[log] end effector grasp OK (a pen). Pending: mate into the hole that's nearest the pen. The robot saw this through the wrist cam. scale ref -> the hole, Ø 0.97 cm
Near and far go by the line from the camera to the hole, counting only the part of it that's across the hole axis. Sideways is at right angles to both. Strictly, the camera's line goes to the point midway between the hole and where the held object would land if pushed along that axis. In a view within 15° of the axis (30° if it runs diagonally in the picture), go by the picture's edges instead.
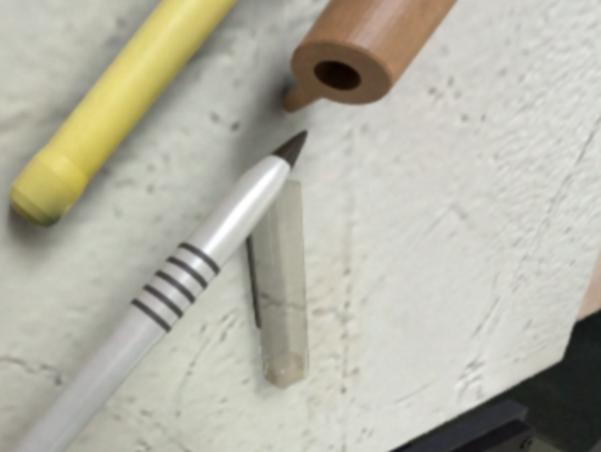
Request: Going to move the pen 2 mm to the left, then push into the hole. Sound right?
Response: No. Tilt the pen's back end 4° to the right and 11° further from the camera, pivoting on its leading end. Then make that move, and guide it straight in.
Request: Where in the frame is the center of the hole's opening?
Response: [336, 75]
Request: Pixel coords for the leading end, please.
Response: [306, 131]
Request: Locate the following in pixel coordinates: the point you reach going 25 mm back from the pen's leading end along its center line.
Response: [232, 217]
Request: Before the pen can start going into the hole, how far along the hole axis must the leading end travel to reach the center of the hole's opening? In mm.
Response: 12 mm
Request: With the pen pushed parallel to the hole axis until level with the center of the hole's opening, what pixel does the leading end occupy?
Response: [343, 79]
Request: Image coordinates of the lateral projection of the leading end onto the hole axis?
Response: [299, 127]
